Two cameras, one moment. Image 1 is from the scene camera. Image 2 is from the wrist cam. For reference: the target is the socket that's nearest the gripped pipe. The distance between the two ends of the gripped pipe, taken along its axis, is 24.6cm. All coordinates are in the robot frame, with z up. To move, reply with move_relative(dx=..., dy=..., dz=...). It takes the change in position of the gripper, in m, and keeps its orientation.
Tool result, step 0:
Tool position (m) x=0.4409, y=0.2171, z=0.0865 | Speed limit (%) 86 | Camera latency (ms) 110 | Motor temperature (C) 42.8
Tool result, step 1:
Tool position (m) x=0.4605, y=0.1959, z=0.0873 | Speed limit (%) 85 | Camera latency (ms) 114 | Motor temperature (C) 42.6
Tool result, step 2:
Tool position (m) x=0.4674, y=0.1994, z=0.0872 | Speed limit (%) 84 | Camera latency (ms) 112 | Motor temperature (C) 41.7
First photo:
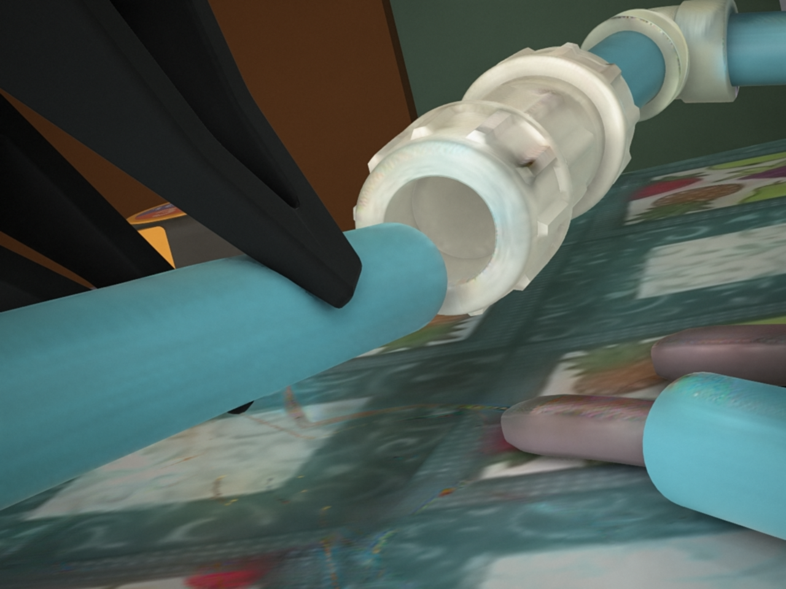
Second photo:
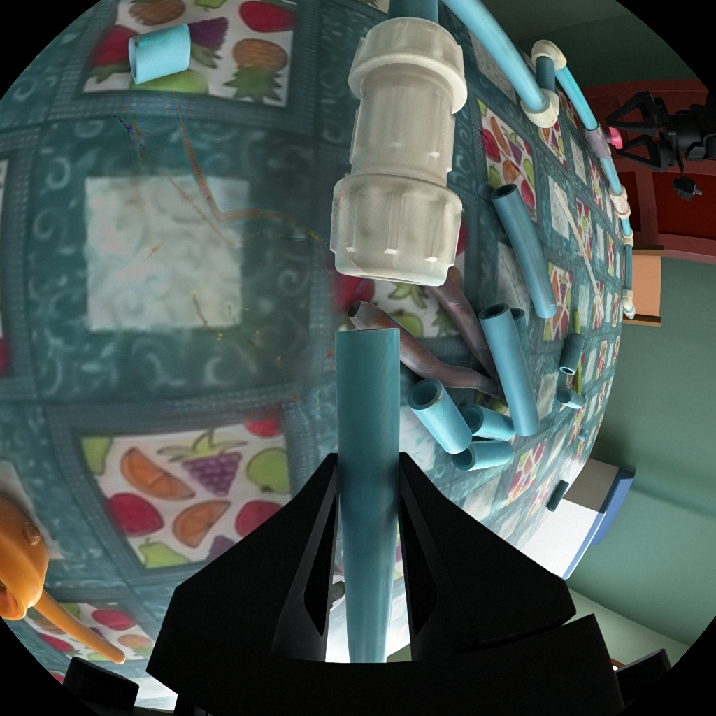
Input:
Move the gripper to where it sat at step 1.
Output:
move_relative(dx=-0.0069, dy=-0.0035, dz=0.0001)
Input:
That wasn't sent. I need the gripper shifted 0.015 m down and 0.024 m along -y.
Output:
move_relative(dx=0.0000, dy=-0.0240, dz=-0.0150)
